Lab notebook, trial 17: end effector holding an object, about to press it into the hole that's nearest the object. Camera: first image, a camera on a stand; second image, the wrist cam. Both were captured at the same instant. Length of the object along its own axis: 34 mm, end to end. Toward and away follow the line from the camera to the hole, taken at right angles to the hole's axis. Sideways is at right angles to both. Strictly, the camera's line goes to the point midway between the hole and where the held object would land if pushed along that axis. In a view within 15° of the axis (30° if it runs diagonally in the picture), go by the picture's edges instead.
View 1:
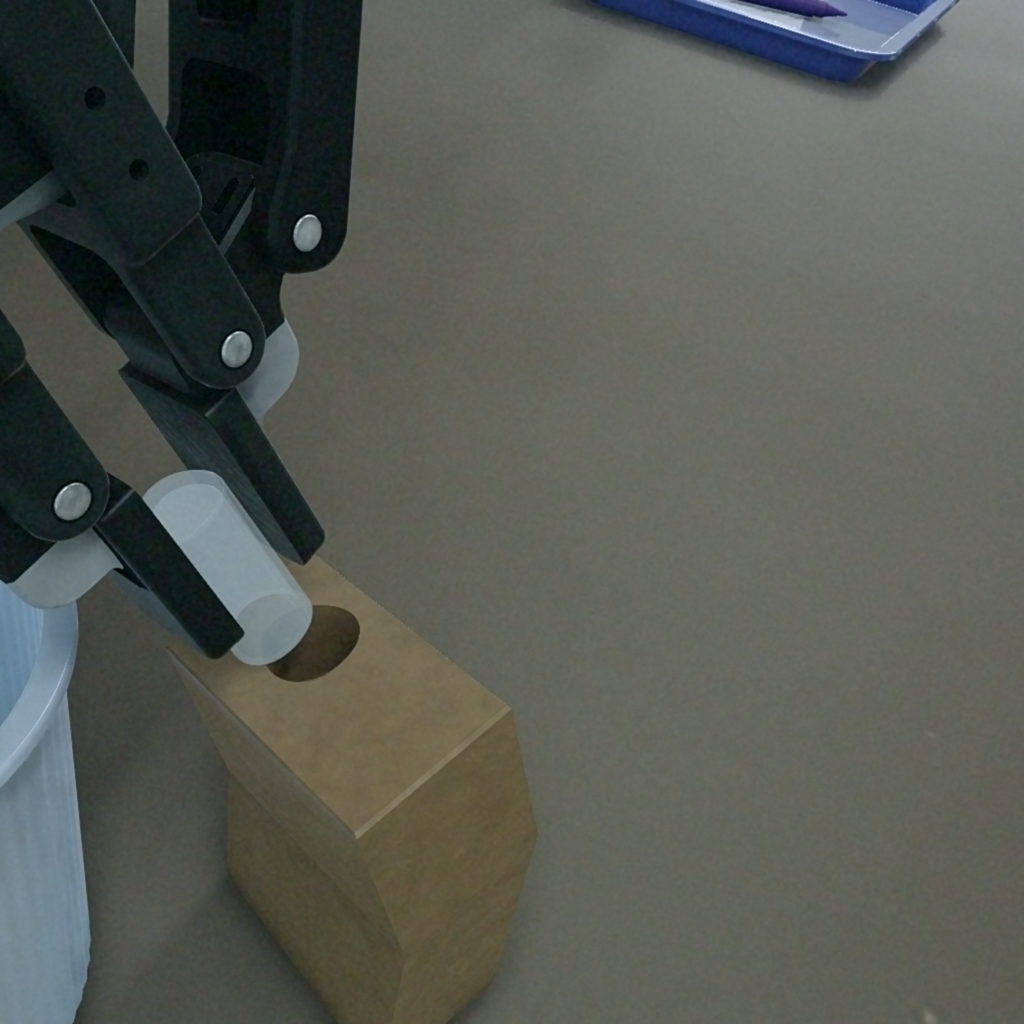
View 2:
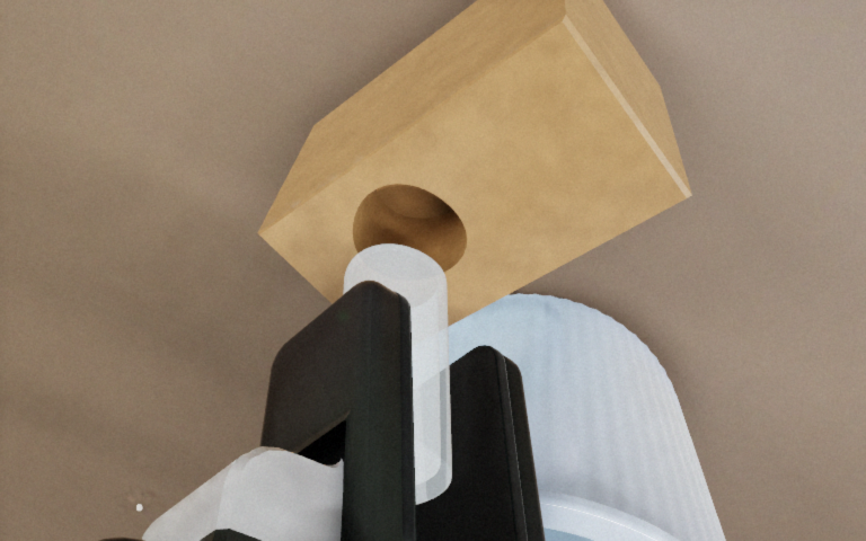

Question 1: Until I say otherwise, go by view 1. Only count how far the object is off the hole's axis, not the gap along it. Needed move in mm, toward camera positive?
4 mm
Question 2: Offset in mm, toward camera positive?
-4 mm
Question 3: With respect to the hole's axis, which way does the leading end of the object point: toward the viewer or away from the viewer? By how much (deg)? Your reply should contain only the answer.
away, 5°
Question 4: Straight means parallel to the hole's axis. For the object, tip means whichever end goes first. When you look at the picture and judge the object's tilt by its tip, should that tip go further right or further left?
The tip should go further left.
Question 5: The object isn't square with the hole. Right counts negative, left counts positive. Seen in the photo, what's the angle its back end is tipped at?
9°
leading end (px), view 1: (269, 624)
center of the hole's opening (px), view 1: (309, 640)
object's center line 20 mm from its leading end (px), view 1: (219, 558)
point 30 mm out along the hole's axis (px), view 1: (261, 515)
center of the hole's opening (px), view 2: (407, 235)
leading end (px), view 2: (393, 281)
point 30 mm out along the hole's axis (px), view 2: (373, 374)
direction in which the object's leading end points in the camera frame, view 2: [-0.03, -0.69, 0.72]
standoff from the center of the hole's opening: 4 mm
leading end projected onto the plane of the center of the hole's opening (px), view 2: (397, 268)
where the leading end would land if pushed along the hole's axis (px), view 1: (274, 638)
